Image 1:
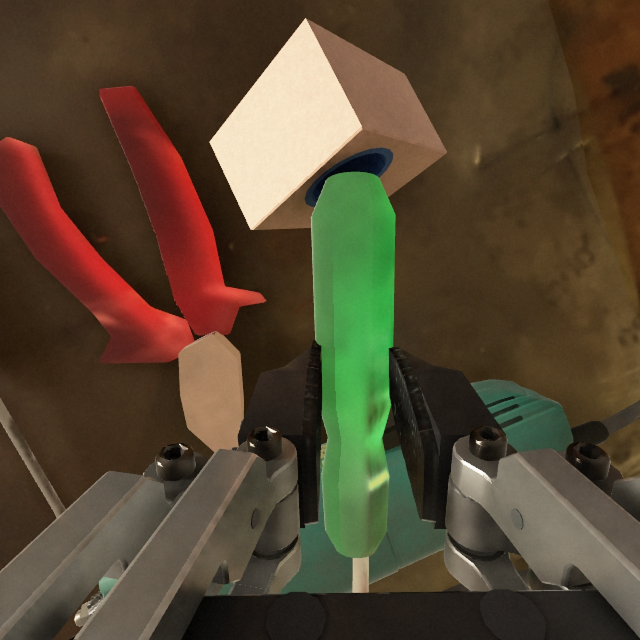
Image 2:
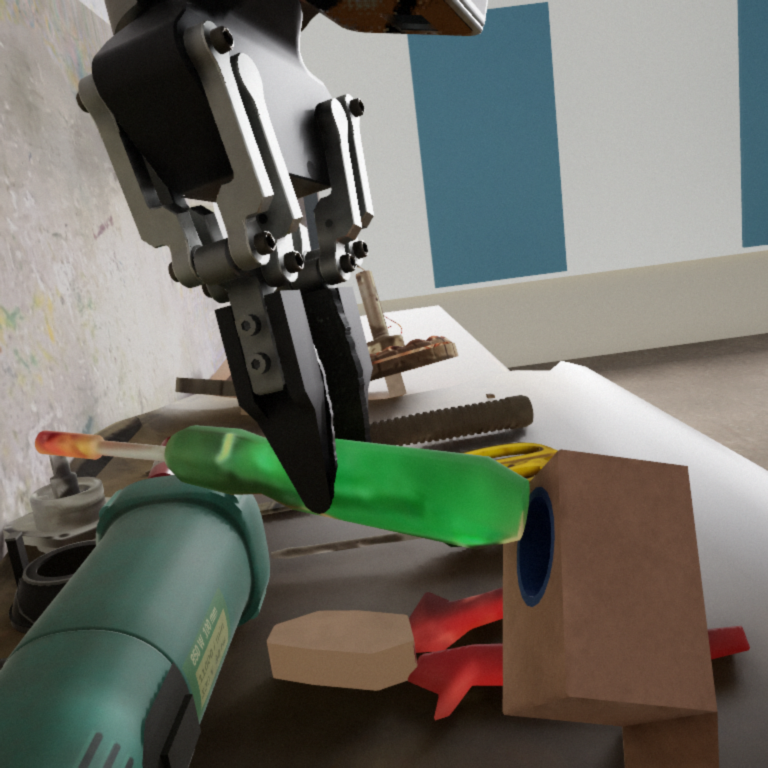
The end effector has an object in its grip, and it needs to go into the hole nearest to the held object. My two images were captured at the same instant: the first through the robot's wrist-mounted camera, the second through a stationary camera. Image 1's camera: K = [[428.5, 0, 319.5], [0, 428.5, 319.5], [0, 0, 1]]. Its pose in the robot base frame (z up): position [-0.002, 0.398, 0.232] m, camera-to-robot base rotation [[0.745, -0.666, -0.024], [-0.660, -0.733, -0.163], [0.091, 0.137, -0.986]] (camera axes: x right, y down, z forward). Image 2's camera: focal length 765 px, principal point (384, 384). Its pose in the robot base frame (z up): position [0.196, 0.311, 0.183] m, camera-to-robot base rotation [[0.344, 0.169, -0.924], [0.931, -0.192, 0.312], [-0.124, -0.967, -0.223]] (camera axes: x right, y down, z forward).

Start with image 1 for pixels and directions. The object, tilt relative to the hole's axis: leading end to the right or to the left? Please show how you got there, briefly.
Leading end at (352, 180)
50 mm back along its center line: (353, 348)
If it were straight, that would be at (429, 331)
The difference has a component of 75.4 px to the left
At about 3.45 px/mm, that's 75.4 / 3.45 = 21.9 mm
Its tail end leans asin(21.9 / 50) = 26° that way, so its leading end points to the right
Answer: Right
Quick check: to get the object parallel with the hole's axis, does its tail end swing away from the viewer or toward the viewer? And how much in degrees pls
Toward, 1°
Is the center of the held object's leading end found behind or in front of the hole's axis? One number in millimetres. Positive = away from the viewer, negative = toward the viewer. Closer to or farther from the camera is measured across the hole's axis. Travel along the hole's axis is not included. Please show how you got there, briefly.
Image 1: leading end at (352, 180), hole at (348, 179)
Image 2: leading end at (523, 509), hole at (534, 545)
Let g be the gap along the axis, d the offset away from image 1's camera, and s the offset to the right in image 1
s ≈ 0.9 mm
In image 1 it looks 0.8 mm out along the axis: 0.93 g + 0.36 d = 0.8
In image 2 it looks -8.9 mm across the axis (down is positive): 0.99 d + 0.16 s = -8.9
Solving: g = 4.4 mm, d = -9.1 mm
Answer: -9.1
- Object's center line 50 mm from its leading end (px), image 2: (349, 482)
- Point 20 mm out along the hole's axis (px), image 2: (460, 536)
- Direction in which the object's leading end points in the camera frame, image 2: [0.93, 0.10, -0.35]
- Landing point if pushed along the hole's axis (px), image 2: (539, 511)
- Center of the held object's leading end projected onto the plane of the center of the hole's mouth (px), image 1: (346, 168)
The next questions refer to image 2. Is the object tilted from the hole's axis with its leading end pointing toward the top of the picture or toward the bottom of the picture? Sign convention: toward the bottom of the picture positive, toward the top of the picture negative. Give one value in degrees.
2
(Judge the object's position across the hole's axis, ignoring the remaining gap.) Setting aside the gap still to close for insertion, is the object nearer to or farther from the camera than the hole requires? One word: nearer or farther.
nearer
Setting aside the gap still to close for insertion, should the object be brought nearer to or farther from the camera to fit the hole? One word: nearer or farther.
farther
